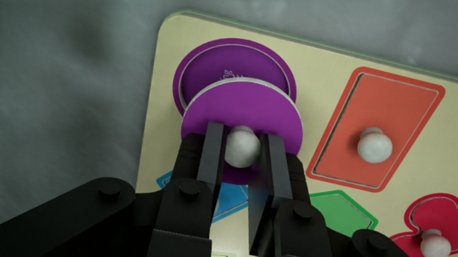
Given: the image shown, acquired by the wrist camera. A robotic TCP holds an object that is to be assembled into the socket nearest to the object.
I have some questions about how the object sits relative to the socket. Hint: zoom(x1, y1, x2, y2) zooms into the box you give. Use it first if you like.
zoom(110, 0, 360, 250)
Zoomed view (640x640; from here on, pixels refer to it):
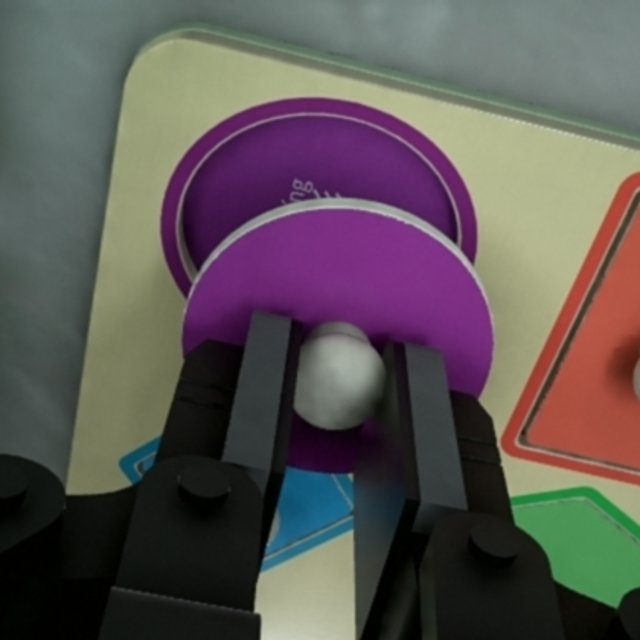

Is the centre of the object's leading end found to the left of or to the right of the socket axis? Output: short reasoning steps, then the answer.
Leading end at (337, 337), socket at (317, 242)
Gap along the axis ≈ 24.0 mm
Pushed straight in, it lands at (346, 241)
Its miss has a component of 28.7 px to the right
Scale that way ≈ 6.47 px/mm
Offset = 28.7 / 6.47 = 4.4 mm
So: Right

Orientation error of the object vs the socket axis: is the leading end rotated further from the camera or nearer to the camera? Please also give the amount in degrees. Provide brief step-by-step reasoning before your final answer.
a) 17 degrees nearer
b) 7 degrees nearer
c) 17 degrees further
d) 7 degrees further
If it were straight, the object would be seen about 38° from end-on
It's seen about 31° from end-on
Its back end leans 38 - 31 = 7° nearer to the camera, so its leading end points further from the camera
So: d

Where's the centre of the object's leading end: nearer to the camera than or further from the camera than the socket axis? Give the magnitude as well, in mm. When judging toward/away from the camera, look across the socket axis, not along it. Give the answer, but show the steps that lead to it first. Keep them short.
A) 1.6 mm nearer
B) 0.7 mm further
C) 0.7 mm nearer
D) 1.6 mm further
Leading end at (337, 337), socket at (317, 242)
Gap along the axis ≈ 24.0 mm
Pushed straight in, it lands at (346, 241)
Its miss has a component of 3.6 px nearer to the camera
Scale that way ≈ 5.4 px/mm
Offset = 3.6 / 5.4 = 0.7 mm
So: C

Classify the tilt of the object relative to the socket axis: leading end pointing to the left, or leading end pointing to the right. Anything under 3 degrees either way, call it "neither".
neither

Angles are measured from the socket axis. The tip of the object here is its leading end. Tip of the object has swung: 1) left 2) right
1

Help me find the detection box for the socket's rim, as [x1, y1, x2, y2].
[179, 115, 458, 351]

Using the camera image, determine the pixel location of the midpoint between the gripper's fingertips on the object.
(328, 417)

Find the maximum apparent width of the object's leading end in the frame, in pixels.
307

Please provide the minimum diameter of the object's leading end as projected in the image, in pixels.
262

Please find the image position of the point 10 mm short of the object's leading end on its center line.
(336, 377)

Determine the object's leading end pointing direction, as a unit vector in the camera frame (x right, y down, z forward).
[0.04, -0.51, 0.86]

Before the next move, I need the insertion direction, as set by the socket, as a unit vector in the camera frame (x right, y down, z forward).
[0.08, -0.61, 0.79]

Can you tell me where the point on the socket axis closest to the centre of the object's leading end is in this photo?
(304, 338)
